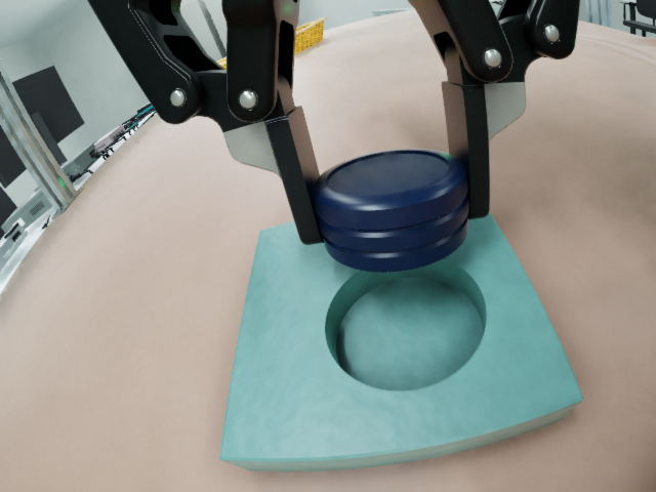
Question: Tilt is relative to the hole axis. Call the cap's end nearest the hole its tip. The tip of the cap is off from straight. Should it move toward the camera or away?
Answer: away
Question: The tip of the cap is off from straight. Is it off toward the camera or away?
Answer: toward
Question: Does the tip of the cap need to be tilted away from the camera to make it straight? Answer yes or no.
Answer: yes
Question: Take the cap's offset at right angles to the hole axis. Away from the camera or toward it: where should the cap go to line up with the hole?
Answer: Toward it
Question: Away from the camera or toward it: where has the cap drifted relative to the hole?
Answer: Away from it
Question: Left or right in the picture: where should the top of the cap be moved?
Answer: Left
